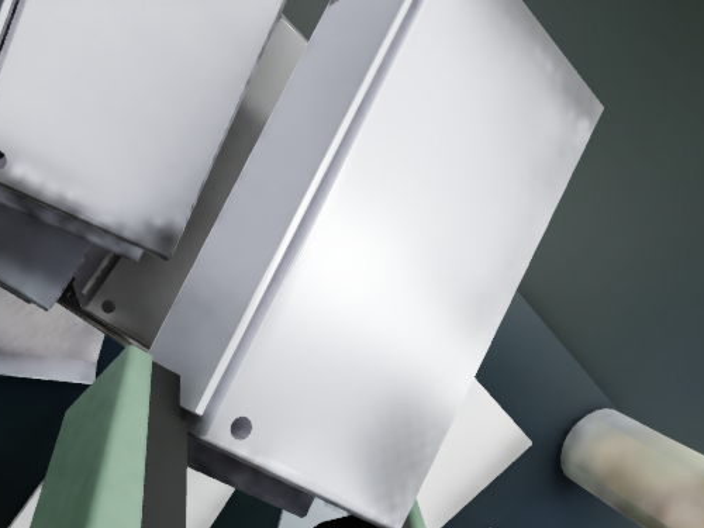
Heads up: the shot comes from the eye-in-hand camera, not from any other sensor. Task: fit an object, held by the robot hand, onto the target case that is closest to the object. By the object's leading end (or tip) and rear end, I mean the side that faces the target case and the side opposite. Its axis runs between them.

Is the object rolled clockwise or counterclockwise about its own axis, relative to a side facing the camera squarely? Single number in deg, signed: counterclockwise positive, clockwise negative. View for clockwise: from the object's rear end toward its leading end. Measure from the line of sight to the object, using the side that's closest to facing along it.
-31
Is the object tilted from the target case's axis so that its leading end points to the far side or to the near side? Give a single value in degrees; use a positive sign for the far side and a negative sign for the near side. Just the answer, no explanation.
-4
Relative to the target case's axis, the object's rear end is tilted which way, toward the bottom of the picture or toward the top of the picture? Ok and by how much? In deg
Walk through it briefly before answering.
Leading end at (326, 257)
30 mm back along its center line: (416, 257)
If it were straight, that would be at (392, 290)
The difference has a component of 40.2 px toward the top of the picture
At about 5.56 px/mm, that's 40.2 / 5.56 = 7.2 mm
Its rear end leans asin(7.2 / 30) = 14° that way, so its leading end points toward the bottom of the picture
Answer: 14° up
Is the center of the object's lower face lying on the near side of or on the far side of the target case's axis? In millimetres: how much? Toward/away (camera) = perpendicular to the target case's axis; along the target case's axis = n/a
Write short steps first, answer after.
Leading end at (326, 257), target case at (241, 216)
Gap along the axis ≈ 61.9 mm
Pushed straight on, it lands at (241, 215)
Its miss has a component of 0.6 px to the near side
Scale that way ≈ 3.16 px/mm
Offset = 0.6 / 3.16 = 0.2 mm
Answer: 0.2 mm to the near side
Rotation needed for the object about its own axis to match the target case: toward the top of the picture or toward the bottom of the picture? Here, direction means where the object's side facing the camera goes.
up
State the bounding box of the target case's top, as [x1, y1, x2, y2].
[90, 23, 392, 384]
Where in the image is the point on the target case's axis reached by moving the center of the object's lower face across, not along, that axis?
(326, 258)
